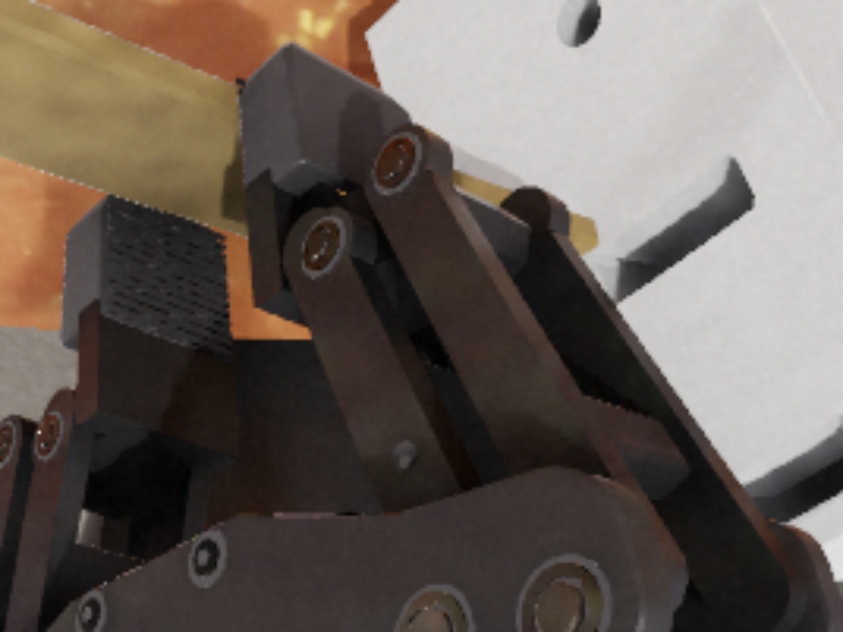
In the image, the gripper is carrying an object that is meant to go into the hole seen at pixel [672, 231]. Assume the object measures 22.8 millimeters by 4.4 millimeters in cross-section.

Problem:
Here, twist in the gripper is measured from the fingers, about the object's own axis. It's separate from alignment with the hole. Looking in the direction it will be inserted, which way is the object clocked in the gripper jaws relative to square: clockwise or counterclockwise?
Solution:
Clockwise
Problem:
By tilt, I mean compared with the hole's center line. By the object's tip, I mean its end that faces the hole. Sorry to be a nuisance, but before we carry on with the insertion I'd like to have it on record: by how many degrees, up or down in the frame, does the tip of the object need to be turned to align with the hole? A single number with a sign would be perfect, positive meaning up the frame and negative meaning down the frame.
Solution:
+3°
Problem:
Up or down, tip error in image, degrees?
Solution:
Down 3°
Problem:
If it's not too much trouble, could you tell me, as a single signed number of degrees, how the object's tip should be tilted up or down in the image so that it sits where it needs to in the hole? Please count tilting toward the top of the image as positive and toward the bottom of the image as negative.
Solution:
+3°
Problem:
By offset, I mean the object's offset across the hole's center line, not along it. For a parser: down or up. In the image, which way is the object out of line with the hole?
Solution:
down
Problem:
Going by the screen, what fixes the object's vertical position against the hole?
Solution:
Bring it higher
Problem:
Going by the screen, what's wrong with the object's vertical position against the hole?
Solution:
It's low
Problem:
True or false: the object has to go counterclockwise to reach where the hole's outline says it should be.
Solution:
True.
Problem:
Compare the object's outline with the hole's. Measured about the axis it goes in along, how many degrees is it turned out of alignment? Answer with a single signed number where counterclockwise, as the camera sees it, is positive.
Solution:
-9 degrees
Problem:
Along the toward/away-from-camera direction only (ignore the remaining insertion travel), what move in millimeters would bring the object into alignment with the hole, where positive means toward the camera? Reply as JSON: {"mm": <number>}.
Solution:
{"mm": 11.7}
